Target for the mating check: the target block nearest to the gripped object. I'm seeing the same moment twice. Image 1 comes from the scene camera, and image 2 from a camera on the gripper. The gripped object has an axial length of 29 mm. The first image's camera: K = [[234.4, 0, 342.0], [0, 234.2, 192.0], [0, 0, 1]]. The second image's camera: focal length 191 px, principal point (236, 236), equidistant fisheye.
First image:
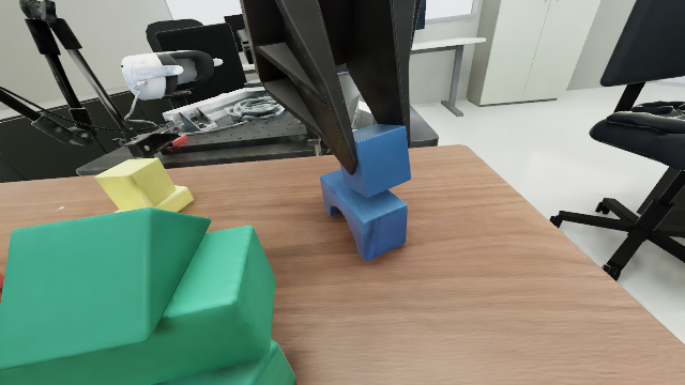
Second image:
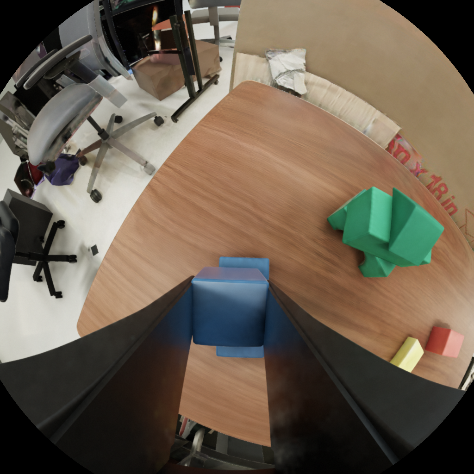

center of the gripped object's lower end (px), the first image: (376, 182)
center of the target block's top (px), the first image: (358, 188)
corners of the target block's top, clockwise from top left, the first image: (318, 175), (354, 164), (409, 203), (363, 223)
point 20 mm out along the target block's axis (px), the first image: (355, 158)
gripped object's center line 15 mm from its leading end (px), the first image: (372, 157)
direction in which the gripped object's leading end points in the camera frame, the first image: [0.22, 0.89, 0.40]
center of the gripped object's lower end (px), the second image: (230, 293)
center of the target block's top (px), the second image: (242, 310)
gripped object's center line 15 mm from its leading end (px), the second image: (229, 303)
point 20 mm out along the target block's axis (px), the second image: (243, 318)
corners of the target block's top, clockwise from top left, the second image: (218, 256), (269, 257), (264, 358), (215, 357)
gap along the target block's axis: 6 mm
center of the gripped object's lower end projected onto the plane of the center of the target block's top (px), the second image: (230, 292)
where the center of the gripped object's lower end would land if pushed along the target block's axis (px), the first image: (376, 191)

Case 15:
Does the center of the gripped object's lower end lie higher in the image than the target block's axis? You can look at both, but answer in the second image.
yes

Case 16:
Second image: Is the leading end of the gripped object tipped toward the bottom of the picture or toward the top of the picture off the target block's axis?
up
